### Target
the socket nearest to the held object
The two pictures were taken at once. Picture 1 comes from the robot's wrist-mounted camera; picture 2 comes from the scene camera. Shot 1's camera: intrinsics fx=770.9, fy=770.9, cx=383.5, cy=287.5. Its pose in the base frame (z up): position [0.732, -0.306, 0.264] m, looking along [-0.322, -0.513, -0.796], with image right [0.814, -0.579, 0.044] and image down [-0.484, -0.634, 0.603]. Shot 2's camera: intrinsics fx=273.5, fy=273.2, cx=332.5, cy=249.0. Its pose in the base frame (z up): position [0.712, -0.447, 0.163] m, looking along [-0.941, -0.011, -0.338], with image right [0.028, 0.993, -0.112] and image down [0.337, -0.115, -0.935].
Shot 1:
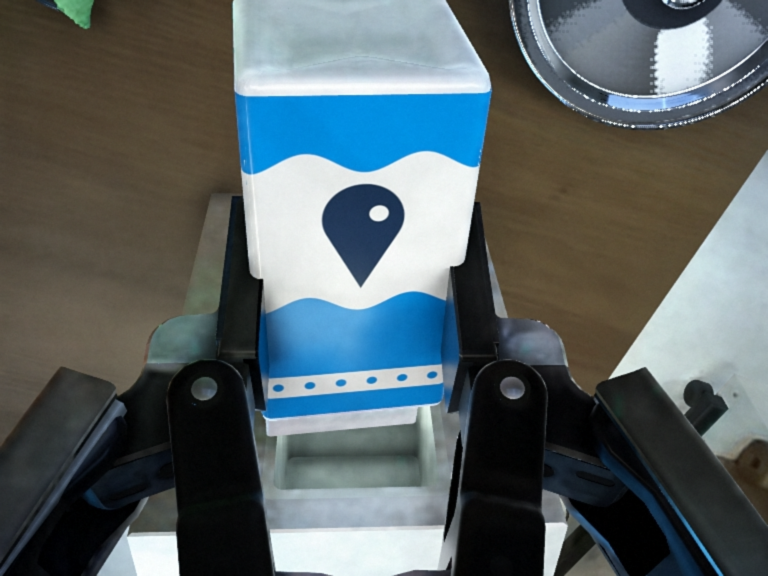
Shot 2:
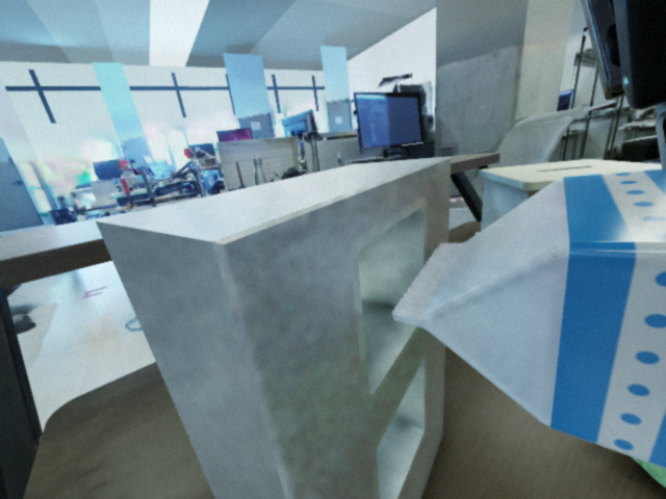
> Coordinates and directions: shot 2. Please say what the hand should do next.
Swing the held object's back end 3° down in the image and 3° away from the camera, pivoting on its leading end. Turn it 6° clockwise, as seen from its back end. Shift the held object 5.7 mm down in the image and 0.9 mm towards the camera. Then guide it straight in.
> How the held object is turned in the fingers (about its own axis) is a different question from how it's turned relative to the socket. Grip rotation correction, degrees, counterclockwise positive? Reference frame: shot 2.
-6°
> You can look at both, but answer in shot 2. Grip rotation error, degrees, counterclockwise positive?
+6°
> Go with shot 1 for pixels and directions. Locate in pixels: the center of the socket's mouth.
(355, 425)
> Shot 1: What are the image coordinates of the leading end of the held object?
(341, 427)
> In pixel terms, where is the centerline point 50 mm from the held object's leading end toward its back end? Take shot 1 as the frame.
(345, 279)
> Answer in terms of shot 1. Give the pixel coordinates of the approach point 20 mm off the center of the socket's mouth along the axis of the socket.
(356, 370)
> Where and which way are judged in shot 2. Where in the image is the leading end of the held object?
(419, 275)
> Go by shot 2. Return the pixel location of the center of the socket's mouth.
(399, 292)
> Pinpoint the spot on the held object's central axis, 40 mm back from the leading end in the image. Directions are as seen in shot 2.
(623, 297)
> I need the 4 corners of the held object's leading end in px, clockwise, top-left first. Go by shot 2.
(438, 242), (439, 250), (391, 321), (389, 310)
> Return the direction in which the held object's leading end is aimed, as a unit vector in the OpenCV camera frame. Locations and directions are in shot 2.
[-0.79, -0.05, 0.61]
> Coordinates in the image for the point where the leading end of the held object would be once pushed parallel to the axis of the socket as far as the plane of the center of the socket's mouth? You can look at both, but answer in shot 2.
(404, 272)
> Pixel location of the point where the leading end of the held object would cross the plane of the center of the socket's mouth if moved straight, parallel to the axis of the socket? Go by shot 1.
(341, 438)
